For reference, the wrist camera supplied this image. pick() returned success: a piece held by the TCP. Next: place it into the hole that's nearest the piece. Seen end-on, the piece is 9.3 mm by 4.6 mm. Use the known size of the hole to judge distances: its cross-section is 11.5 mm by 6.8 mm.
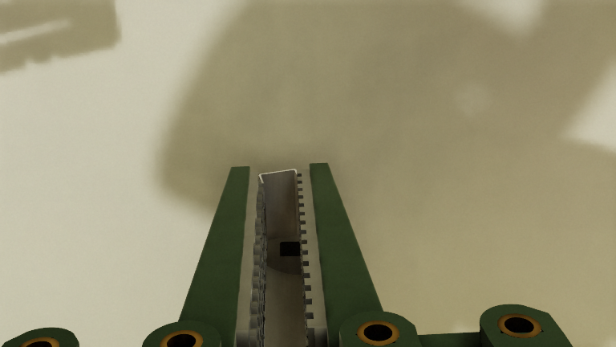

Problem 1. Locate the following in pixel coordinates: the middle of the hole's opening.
(302, 248)
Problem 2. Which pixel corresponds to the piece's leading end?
(282, 242)
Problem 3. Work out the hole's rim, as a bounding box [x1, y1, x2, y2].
[279, 241, 325, 256]
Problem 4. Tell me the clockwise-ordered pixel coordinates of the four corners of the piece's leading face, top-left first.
(263, 240), (298, 234), (302, 244), (266, 250)
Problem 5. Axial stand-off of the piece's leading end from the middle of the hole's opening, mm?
2 mm
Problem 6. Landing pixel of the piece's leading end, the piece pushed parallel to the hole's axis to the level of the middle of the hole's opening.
(282, 247)
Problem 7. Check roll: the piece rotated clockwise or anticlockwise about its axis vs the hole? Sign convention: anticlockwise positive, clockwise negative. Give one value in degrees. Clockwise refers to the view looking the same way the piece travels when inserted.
12
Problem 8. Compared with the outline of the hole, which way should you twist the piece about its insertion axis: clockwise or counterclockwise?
Twist it clockwise.
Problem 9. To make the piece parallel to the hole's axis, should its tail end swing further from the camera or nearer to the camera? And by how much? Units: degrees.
further, 3 degrees
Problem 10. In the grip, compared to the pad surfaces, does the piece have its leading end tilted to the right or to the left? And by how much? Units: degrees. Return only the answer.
0 degrees
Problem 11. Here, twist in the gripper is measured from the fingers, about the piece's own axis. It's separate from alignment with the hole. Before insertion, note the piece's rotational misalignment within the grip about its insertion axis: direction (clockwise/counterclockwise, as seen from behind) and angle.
Counterclockwise, 11°
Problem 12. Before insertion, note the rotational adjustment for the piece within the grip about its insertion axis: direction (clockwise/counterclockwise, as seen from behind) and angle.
Clockwise, 11°
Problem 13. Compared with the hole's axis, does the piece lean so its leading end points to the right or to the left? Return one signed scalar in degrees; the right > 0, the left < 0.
2
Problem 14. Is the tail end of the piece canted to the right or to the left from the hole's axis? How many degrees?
left, 2 degrees
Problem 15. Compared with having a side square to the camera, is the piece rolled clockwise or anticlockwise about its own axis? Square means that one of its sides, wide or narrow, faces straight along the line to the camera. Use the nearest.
anticlockwise
